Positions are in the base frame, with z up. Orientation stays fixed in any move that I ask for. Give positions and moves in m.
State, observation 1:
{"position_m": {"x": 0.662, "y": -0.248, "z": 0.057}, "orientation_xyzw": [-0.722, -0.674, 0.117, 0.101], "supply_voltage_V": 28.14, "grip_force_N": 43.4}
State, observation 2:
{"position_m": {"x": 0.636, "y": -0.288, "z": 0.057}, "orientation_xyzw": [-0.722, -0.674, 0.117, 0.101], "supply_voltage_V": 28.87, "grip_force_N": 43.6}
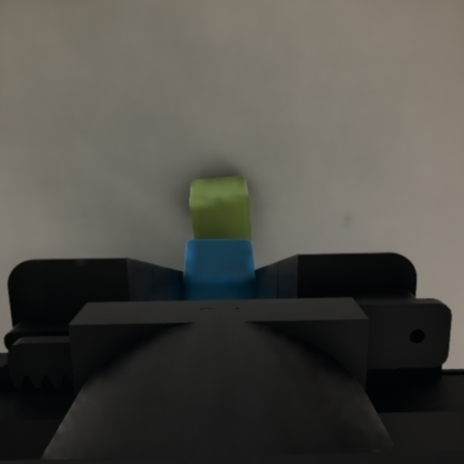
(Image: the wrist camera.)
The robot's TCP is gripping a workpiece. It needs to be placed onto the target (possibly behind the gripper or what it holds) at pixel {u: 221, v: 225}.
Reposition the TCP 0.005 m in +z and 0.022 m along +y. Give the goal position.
{"x": 0.636, "y": -0.266, "z": 0.062}

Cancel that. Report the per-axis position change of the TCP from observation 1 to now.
{"x": -0.026, "y": -0.040, "z": 0.000}

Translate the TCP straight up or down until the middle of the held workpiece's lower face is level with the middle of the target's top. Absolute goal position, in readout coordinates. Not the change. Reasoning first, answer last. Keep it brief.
Now at {"x": 0.636, "y": -0.288, "z": 0.057}
Move by {"x": 0.000, "y": 0.000, "z": -0.021}
x: 0.636 + 0.000 = 0.636
y: -0.288 + 0.000 = -0.288
z: 0.057 - 0.021 = 0.036
=> {"x": 0.636, "y": -0.288, "z": 0.036}
